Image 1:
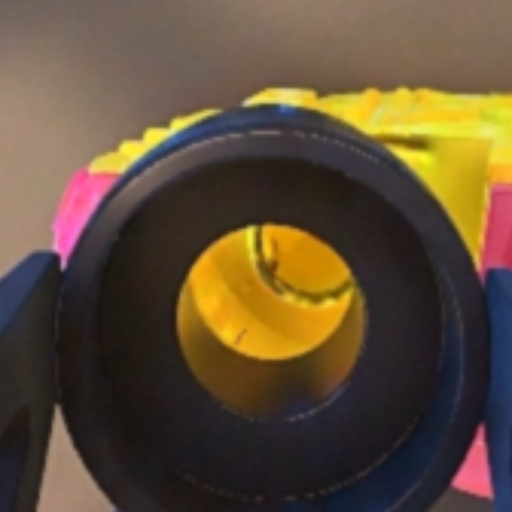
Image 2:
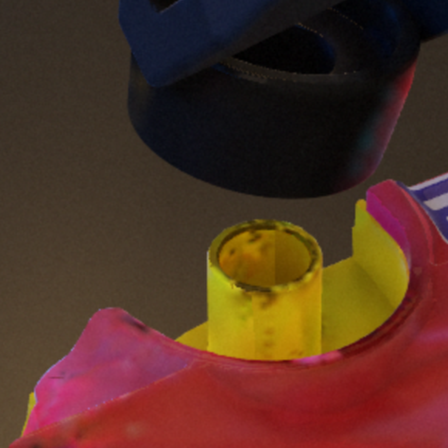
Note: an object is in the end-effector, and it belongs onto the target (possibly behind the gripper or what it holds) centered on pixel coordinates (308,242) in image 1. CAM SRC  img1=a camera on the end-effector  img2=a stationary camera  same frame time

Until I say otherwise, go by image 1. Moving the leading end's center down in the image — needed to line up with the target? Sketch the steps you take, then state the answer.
Leading end at (271, 274), target at (308, 242)
Gap along the axis ≈ 26.2 mm
Pushed straight on, it lands at (309, 221)
Its miss has a component of 21.2 px up in the image
Scale that way ≈ 6.48 px/mm
Offset = 21.2 / 6.48 = 3.3 mm
Answer: Yes

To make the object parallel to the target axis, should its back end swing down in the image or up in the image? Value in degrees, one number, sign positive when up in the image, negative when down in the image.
+1

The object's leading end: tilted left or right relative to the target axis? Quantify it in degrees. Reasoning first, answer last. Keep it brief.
Leading end at (271, 274)
20 mm back along its center line: (269, 338)
If it were straight, that would be at (229, 332)
The difference has a component of 39.8 px right
At about 8.96 px/mm, that's 39.8 / 8.96 = 4.4 mm
Its back end leans asin(4.4 / 20) = 13° that way, so its leading end points left
Answer: Left, 13 deg
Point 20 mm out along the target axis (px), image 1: (280, 284)
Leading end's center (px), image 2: (255, 125)
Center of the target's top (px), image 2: (264, 254)
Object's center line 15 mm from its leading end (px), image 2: (272, 50)
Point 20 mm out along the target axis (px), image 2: (264, 165)
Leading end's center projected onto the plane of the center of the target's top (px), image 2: (255, 244)
